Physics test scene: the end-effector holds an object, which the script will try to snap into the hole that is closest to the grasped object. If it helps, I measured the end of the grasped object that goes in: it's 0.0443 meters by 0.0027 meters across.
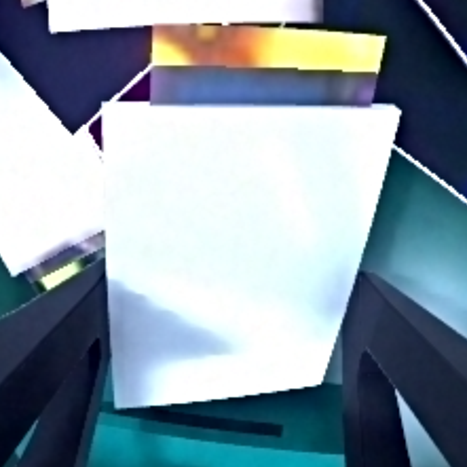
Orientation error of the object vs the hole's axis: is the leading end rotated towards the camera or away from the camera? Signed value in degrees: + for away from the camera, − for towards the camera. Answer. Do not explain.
0.8
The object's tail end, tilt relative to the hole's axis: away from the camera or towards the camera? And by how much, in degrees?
0.8° towards
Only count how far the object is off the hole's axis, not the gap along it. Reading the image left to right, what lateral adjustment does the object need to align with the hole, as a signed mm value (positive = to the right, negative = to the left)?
-8.7 mm
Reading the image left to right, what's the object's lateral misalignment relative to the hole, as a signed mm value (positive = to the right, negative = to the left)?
+8.7 mm
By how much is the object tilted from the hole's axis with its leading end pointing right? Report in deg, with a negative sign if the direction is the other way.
-6.8
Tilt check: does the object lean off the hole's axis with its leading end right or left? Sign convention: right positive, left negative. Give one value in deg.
-6.8
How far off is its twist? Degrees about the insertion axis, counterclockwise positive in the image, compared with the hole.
+22.2
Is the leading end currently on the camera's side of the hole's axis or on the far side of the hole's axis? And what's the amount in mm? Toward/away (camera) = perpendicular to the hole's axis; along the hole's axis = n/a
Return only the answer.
1.9 mm to the camera's side
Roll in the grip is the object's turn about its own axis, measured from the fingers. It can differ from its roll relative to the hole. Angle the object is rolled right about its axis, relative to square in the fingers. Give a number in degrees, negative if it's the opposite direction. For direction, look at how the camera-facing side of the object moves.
15.7
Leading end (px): [220, 393]
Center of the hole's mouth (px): [181, 418]
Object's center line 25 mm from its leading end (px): [234, 307]
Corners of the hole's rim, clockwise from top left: [90, 398], [283, 424], [281, 436], [85, 409]
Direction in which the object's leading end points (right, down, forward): [-0.09, 0.83, 0.55]
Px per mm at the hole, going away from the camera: 3.5
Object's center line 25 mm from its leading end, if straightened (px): [218, 306]
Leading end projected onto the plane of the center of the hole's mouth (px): [221, 422]
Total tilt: 6.8°
